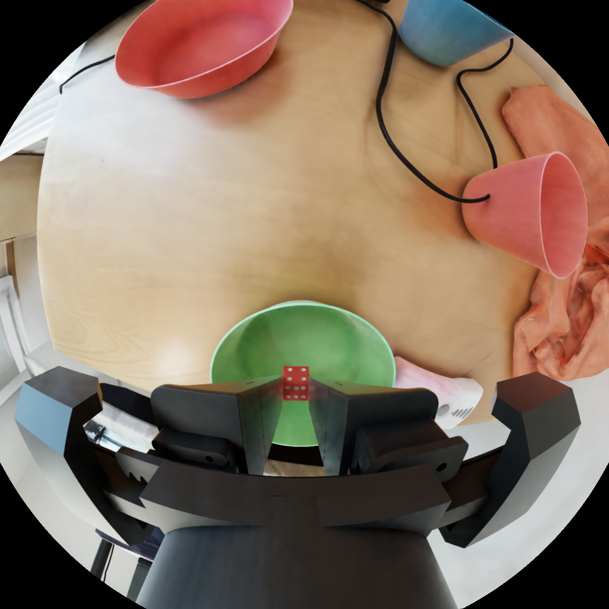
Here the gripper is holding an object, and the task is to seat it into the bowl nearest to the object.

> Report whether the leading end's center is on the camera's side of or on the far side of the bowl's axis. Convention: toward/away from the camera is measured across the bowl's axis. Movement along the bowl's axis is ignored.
Camera's side
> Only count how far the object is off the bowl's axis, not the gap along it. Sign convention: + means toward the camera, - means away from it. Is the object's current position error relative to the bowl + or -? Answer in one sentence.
The error is +.
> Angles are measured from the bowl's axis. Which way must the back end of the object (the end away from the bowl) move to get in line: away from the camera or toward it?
Toward it
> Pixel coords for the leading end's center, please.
(295, 374)
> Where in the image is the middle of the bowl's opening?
(303, 392)
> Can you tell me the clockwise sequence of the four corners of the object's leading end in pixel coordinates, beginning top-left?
(282, 365), (308, 365), (308, 383), (283, 382)
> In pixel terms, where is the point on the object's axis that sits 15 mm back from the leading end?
(295, 393)
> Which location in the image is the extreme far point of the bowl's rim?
(304, 445)
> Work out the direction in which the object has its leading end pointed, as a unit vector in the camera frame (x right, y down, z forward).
[-0.02, -0.44, 0.90]
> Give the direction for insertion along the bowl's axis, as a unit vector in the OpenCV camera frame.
[-0.03, -0.35, 0.93]
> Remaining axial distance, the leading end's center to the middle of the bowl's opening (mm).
1.7 mm
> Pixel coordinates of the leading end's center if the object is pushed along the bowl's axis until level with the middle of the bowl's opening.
(295, 372)
